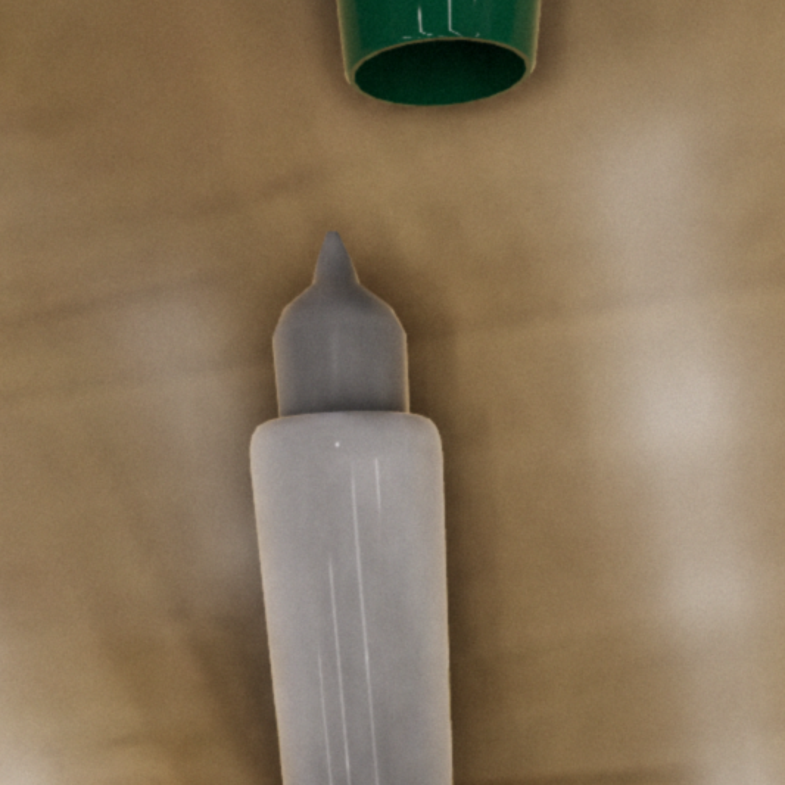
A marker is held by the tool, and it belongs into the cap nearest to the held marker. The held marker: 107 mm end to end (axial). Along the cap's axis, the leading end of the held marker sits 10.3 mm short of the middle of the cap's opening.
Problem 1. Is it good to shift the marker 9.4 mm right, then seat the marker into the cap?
No. Tilt the marker's back end 9 degrees away from the camera, pivoting on its leading end. Then make that move, and slide it straight in.
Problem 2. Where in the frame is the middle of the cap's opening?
(439, 76)
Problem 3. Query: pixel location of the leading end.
(332, 233)
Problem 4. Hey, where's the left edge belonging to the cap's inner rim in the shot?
(353, 79)
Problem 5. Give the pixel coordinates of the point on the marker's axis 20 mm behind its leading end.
(348, 480)
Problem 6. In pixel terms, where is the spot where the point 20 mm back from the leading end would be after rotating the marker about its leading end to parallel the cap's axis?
(349, 479)
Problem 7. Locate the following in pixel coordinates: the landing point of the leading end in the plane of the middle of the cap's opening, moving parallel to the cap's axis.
(321, 77)
